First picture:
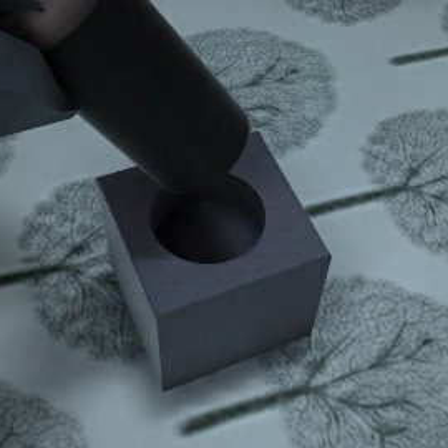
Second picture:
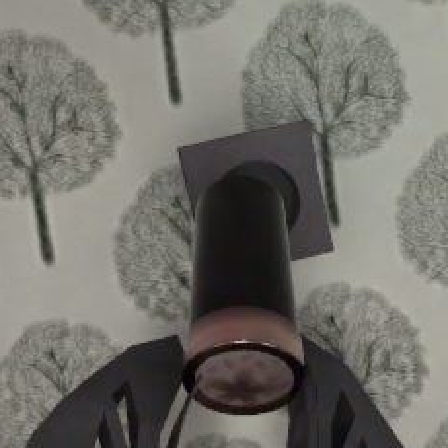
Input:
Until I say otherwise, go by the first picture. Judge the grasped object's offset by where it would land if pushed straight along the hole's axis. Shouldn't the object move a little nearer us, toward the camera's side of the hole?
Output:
Yes
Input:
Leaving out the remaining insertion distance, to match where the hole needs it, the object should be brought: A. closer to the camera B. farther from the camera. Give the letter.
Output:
A
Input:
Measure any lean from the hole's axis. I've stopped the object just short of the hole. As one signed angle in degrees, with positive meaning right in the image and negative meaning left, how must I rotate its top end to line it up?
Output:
33.4°
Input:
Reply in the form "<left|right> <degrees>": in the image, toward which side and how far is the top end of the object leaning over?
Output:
left 33.4
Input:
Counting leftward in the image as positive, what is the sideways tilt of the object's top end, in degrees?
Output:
33.4°
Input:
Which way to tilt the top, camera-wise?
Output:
Away from the camera.
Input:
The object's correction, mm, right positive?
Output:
2 mm
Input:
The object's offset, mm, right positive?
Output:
-2 mm
